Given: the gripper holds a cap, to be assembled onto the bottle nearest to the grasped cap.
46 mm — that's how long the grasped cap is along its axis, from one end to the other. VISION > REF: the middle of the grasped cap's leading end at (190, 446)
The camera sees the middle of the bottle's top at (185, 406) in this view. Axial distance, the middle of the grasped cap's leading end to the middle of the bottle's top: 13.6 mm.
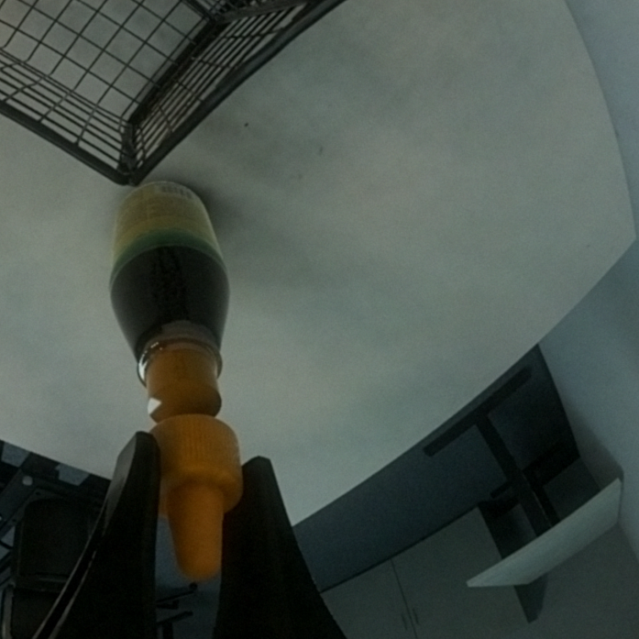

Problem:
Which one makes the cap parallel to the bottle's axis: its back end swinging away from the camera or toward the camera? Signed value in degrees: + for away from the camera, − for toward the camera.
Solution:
4
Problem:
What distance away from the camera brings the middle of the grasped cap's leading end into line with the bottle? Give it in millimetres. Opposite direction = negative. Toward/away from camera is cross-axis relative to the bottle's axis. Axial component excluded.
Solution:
-4.5
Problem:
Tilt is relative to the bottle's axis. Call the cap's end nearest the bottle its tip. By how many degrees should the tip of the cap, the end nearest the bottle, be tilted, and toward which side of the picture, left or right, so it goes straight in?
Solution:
2° to the left
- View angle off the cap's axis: 50°
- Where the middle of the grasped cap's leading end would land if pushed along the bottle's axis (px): (185, 415)
